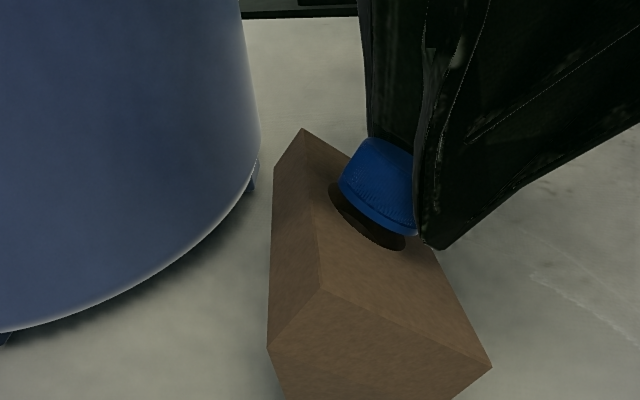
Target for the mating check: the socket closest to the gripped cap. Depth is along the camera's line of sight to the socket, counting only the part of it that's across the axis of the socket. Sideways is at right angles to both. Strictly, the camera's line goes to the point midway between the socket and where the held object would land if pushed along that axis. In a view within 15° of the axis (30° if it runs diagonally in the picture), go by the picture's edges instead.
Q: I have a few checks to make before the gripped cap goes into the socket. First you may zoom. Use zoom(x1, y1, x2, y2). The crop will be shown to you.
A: zoom(260, 140, 430, 310)
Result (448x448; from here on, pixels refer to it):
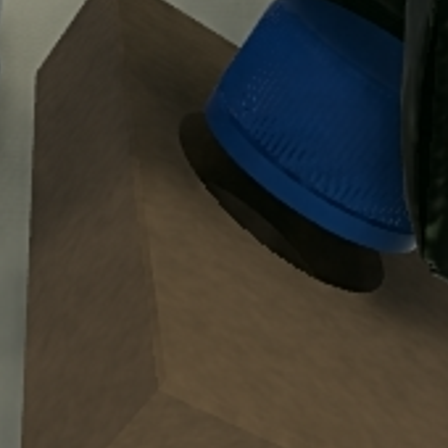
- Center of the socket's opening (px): (282, 197)
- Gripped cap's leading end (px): (312, 169)
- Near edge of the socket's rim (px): (250, 234)
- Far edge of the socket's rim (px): (308, 168)
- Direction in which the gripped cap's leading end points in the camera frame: [-0.49, 0.78, 0.38]
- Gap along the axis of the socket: 4.9 mm
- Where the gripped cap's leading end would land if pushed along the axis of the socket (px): (286, 199)
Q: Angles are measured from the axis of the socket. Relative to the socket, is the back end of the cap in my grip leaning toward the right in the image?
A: No
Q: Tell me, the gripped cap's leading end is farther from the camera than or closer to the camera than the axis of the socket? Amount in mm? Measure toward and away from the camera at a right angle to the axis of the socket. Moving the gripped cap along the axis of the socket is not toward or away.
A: 0.3 mm farther
